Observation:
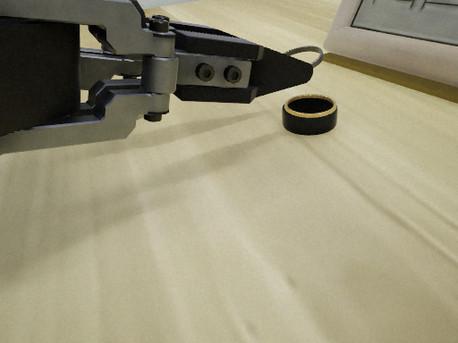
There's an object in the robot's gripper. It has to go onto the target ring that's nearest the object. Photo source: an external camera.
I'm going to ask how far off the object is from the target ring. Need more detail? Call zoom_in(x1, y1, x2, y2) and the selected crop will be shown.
zoom_in(220, 30, 360, 170)
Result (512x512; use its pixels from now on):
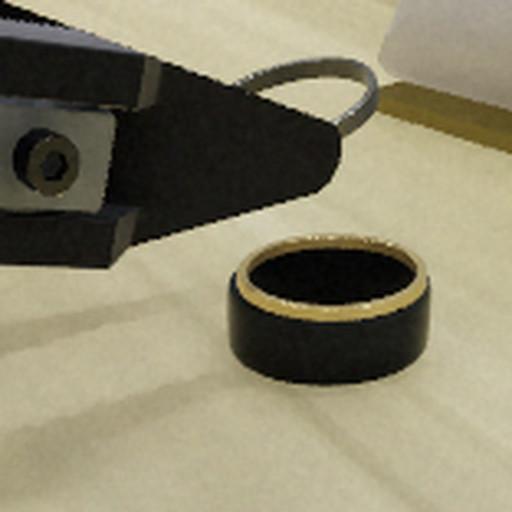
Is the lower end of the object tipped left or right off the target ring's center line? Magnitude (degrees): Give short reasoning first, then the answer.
Lower end at [288, 118]
10 mm back along its center line: [270, 37]
If it were straight, that would be at [288, 30]
The difference has a component of 18.4 px left
At about 9.09 px/mm, that's 18.4 / 9.09 = 2.0 mm
Its tail end leans asin(2.0 / 10) = 12° that way, so its lower end points right
Final answer: Right, 12°
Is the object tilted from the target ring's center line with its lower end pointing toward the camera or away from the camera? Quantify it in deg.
Away, 8°
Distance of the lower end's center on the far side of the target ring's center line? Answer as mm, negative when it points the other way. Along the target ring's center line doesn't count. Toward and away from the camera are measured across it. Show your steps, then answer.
Lower end at [288, 118], target ring at [331, 267]
Gap along the axis ≈ 14.0 mm
Pushed straight on, it lands at [288, 233]
Its miss has a component of 35.6 px away from the camera
Scale that way ≈ 3.31 px/mm
Offset = 35.6 / 3.31 = 10.8 mm
Final answer: +10.8
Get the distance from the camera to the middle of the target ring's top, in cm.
17.1 cm
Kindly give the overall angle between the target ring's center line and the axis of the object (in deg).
14°
